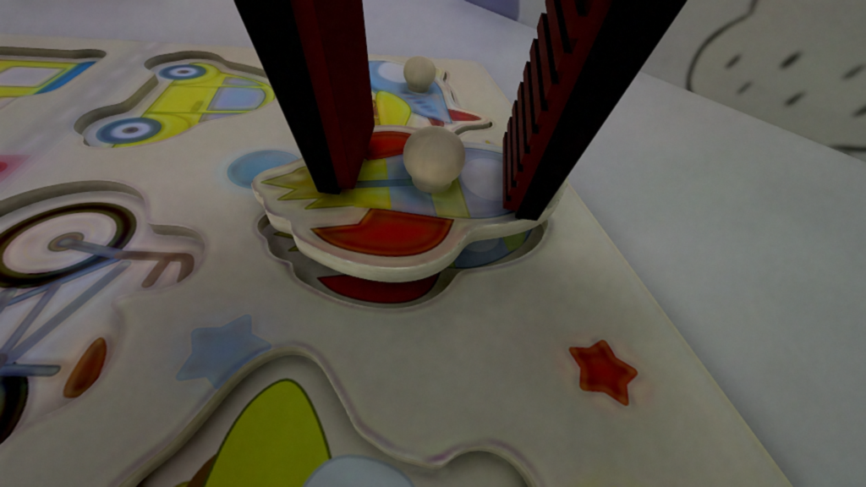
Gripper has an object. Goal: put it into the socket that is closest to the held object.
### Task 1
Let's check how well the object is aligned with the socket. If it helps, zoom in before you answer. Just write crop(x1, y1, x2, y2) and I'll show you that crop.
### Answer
crop(170, 0, 640, 470)
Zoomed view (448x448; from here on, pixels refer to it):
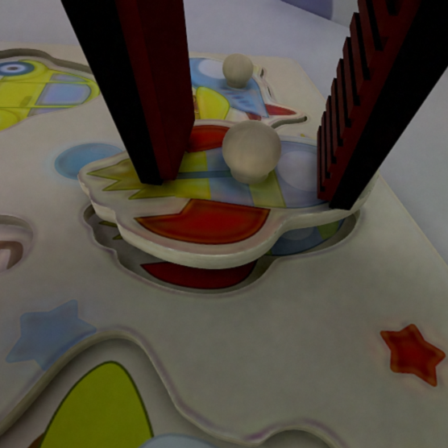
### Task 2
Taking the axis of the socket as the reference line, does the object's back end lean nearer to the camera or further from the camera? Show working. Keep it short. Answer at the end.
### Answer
If it were straight, the object would be seen about 52° from end-on
It's seen about 48° from end-on
Its back end leans 52 - 48 = 4° nearer to the camera, so its lower end points further from the camera
So: Nearer
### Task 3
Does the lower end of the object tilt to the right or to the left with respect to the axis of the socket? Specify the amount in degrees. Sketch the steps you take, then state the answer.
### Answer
Lower end at (235, 187)
10 mm back along its center line: (237, 153)
If it were straight, that would be at (238, 152)
The difference has a component of 1.0 px to the left
At about 4.54 px/mm, that's 1.0 / 4.54 = 0.2 mm
Its back end leans asin(0.2 / 10) = 1° that way, so its lower end points to the right
So: Right, 1°
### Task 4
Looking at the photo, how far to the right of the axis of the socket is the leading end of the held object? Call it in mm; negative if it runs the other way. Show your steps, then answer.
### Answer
Lower end at (235, 187), socket at (229, 213)
Gap along the axis ≈ 8.1 mm
Pushed straight in, it lands at (233, 211)
Its miss has a component of 3.7 px to the right
Scale that way ≈ 3.82 px/mm
Offset = 3.7 / 3.82 = 1.0 mm
So: 1.0
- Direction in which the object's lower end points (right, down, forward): [-0.08, 0.64, 0.77]
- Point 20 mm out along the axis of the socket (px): (234, 145)
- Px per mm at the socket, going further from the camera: 2.6
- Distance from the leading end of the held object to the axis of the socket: 1.2 mm
